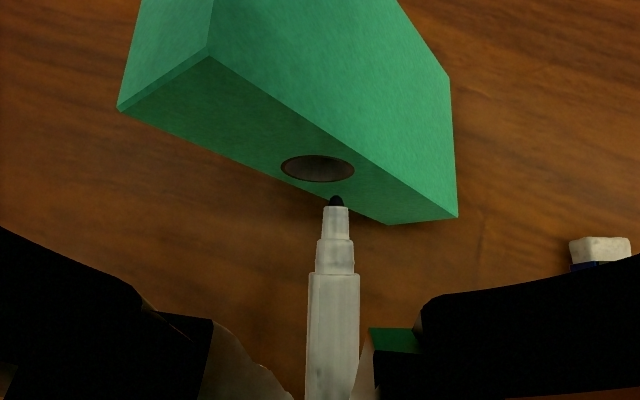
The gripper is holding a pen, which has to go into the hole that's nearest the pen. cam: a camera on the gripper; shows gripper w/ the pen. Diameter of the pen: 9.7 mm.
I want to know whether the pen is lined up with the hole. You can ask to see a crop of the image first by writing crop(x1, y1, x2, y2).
crop(140, 50, 460, 370)
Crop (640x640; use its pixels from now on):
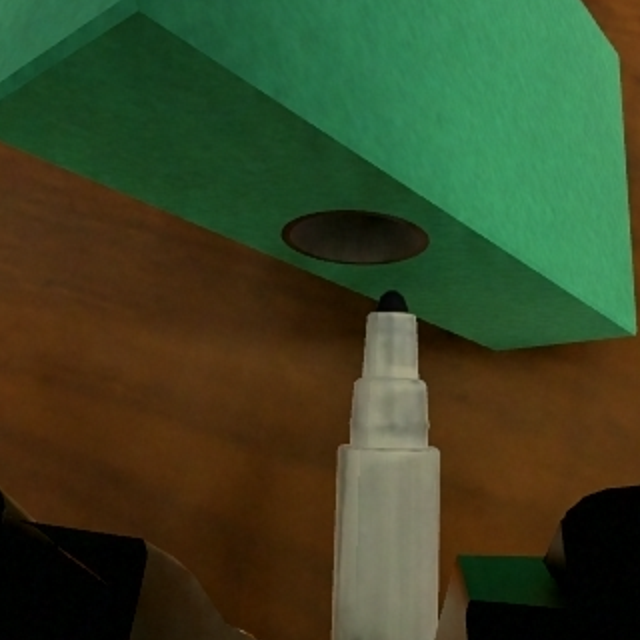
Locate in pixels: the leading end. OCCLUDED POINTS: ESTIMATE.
[392, 291]
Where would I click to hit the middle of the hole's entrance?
[355, 240]
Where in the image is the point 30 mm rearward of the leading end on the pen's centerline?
[384, 612]
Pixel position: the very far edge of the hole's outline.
[355, 262]
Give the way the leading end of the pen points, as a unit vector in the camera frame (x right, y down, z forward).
[0.03, -0.99, 0.15]
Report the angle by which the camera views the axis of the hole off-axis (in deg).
69°
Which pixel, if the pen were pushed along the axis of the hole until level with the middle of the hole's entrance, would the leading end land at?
[393, 253]
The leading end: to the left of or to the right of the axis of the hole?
right
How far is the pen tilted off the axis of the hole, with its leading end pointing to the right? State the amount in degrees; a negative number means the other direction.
-1
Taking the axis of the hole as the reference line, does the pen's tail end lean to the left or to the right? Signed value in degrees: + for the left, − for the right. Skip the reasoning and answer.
-1
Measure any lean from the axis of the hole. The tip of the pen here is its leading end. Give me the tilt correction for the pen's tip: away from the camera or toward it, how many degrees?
Away from the camera, 8°
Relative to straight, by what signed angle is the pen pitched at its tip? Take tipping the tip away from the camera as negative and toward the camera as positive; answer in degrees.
+8°
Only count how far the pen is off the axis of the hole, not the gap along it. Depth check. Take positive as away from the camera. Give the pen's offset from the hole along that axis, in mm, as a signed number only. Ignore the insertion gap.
+3
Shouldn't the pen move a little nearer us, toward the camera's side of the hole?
Yes
